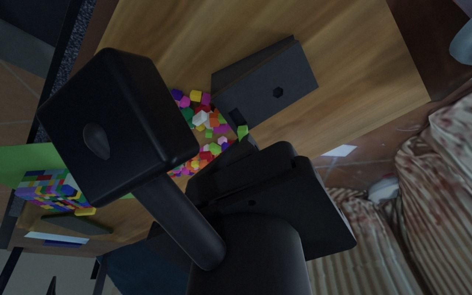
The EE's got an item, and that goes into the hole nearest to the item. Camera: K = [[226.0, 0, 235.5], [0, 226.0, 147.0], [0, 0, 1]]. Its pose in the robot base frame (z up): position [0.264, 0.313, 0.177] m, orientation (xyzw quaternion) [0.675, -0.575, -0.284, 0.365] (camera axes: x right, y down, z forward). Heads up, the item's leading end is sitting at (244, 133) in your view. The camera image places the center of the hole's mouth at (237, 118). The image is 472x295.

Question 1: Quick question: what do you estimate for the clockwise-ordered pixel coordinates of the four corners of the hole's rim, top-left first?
(226, 113), (236, 107), (247, 123), (237, 129)
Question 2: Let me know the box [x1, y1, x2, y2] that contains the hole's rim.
[226, 107, 247, 129]
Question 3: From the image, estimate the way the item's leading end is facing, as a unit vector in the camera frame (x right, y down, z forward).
[0.11, -0.54, 0.83]
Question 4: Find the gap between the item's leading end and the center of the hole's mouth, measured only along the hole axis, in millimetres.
14
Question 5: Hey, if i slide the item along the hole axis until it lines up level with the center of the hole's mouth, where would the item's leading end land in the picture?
(242, 127)
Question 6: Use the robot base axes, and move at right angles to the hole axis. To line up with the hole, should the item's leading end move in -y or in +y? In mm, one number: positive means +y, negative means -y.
6
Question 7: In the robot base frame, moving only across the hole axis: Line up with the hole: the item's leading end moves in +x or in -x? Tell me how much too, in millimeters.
8 mm +x
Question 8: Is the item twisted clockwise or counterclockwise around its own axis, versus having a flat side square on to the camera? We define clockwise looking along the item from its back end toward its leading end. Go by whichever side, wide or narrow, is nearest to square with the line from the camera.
counterclockwise
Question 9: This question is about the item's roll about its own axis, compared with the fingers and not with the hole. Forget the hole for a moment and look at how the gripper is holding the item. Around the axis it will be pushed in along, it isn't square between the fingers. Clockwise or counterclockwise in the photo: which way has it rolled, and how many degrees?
clockwise, 23 degrees
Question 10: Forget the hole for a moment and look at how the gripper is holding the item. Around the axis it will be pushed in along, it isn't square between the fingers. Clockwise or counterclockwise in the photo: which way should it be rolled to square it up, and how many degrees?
counterclockwise, 23 degrees
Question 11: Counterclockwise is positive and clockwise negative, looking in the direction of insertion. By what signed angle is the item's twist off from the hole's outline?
-22°
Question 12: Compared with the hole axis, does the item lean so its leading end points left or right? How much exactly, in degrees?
Unclear from this view: somewhere between 3° right and 37° right. A closer look or another angle would help.
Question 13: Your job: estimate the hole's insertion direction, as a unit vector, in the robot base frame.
[-0.43, 0.00, -0.90]
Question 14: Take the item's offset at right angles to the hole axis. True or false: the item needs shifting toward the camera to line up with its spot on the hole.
True
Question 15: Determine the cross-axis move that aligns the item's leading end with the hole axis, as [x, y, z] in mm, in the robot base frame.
[7.6, 6.1, -3.6]
